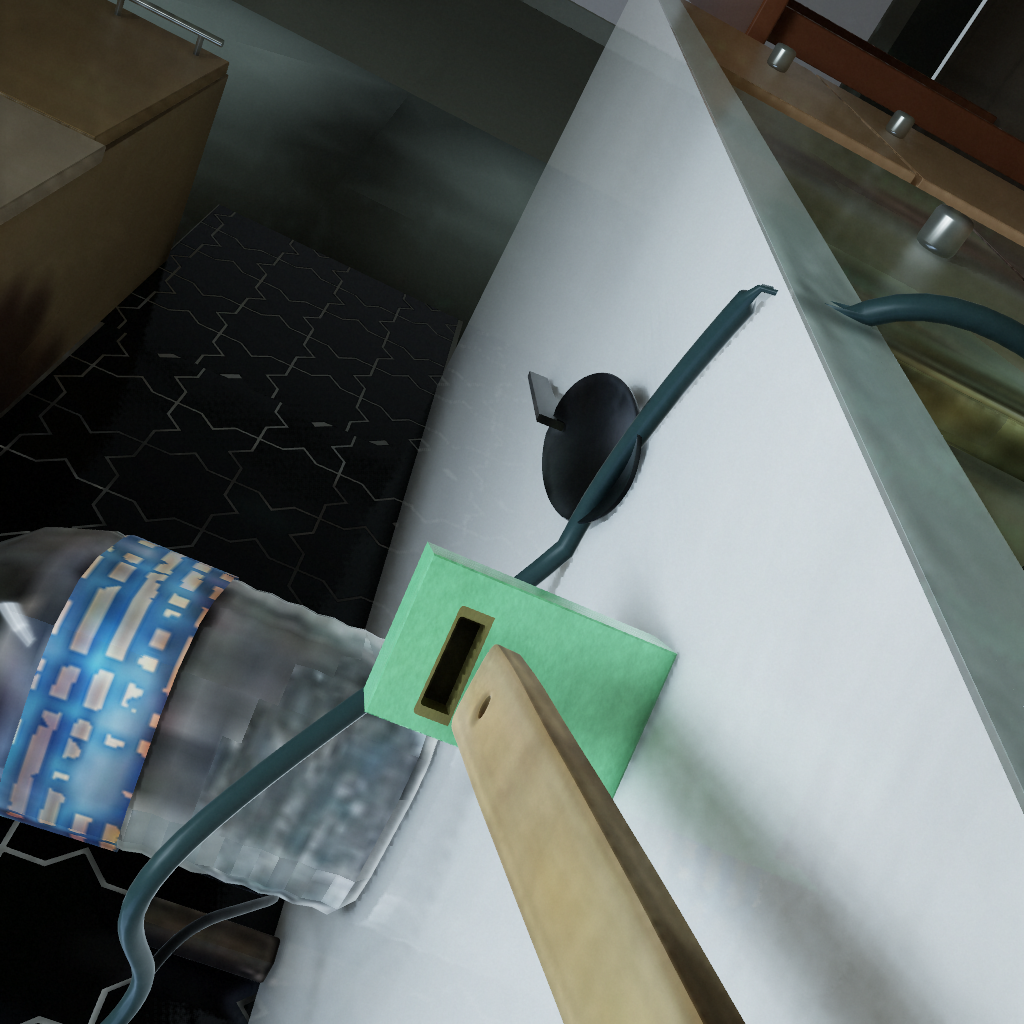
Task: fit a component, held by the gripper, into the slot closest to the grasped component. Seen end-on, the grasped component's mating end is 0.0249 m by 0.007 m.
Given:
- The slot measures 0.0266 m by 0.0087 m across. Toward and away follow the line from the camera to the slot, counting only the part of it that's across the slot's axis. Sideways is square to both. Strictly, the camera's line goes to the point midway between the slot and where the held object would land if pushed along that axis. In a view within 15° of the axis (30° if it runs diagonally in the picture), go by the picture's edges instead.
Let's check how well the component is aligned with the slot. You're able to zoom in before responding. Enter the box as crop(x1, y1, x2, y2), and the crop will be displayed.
crop(360, 580, 590, 810)
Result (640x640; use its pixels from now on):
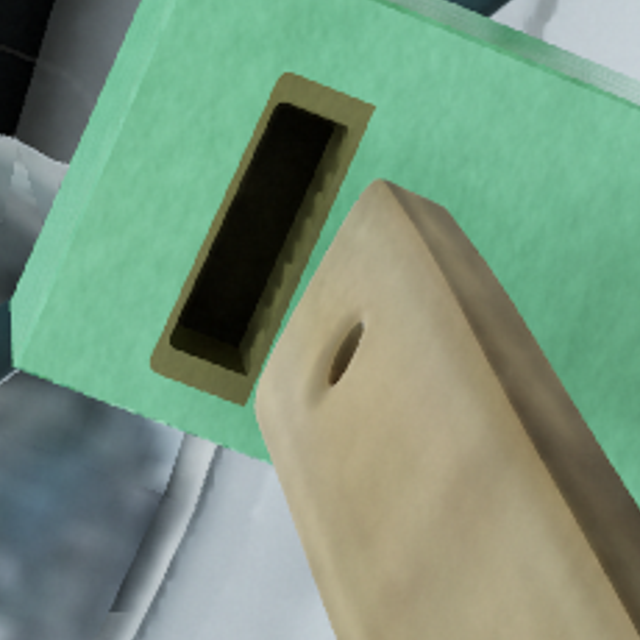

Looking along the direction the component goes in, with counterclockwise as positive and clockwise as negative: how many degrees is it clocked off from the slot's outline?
-4°

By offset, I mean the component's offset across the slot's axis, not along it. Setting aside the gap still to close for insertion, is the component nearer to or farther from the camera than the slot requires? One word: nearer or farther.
farther

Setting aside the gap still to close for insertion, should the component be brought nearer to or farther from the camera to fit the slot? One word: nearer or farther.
nearer

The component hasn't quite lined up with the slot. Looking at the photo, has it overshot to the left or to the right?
It has overshot to the right.

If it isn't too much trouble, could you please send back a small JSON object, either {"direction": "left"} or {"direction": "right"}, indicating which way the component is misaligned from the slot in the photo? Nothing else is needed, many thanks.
{"direction": "right"}

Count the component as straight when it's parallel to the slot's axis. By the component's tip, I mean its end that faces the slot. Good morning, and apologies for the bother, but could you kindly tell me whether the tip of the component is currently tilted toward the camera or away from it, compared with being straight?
Toward

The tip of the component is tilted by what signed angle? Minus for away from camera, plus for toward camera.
+2°

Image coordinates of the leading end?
(339, 294)

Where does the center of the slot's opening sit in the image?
(260, 237)

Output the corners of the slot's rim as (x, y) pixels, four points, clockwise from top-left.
(274, 96), (355, 129), (247, 376), (166, 345)

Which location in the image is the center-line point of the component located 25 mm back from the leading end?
(381, 381)

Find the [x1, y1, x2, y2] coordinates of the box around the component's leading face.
[260, 188, 424, 403]

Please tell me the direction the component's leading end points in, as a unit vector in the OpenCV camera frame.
[-0.17, -0.13, 0.98]

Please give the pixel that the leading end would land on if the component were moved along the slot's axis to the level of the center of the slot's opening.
(318, 249)

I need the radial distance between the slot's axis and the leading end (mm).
5.8 mm
